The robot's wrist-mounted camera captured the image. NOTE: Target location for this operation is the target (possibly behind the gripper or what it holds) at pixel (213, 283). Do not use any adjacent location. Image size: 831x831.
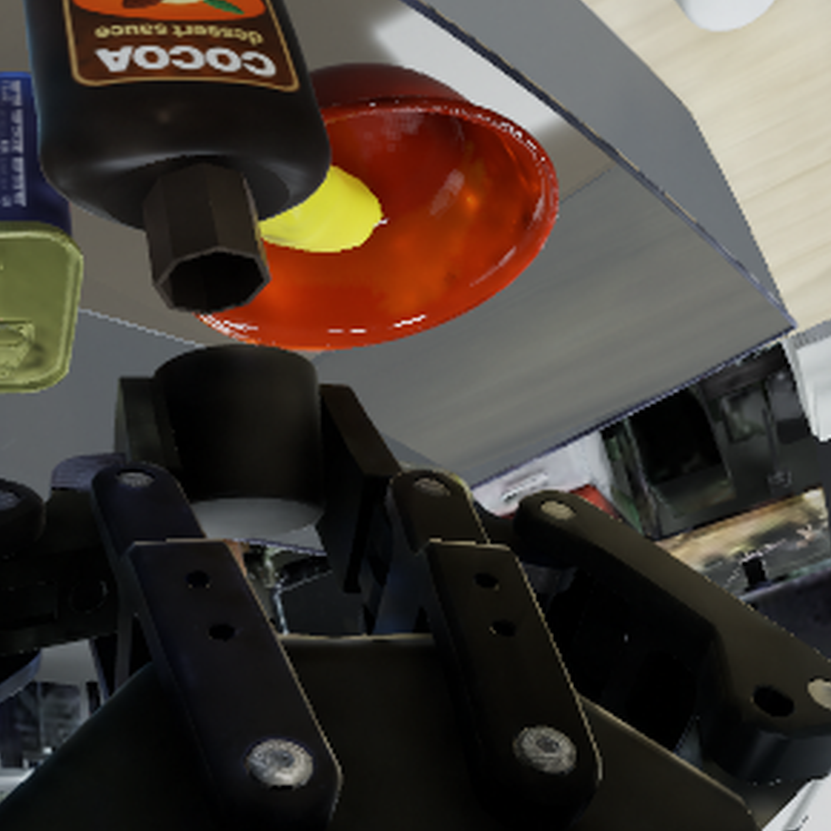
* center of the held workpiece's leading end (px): [234, 378]
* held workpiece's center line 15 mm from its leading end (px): [237, 457]
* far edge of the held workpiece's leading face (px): [239, 409]
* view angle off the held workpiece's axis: 67°
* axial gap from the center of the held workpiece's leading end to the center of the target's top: 32 mm
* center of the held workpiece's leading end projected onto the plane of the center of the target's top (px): [209, 237]
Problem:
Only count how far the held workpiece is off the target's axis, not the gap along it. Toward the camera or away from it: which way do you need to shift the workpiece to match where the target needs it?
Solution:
Away
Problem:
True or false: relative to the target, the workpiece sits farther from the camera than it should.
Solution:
False
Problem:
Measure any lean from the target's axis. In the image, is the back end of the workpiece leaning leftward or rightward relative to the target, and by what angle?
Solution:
Leftward, 7°
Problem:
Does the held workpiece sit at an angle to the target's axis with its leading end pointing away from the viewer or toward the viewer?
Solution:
toward
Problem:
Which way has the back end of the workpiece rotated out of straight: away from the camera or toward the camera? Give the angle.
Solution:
Away from the camera, 5°
